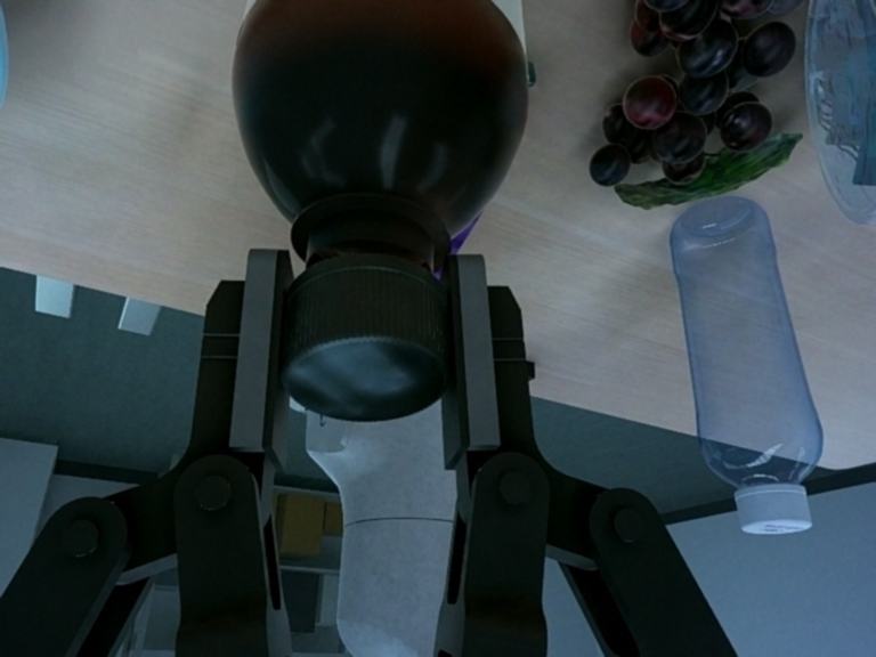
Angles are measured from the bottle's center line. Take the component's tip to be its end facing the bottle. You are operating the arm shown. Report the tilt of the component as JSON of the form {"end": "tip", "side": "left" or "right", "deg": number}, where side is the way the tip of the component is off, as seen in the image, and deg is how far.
{"end": "tip", "side": "left", "deg": 3.1}
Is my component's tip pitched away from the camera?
Yes.
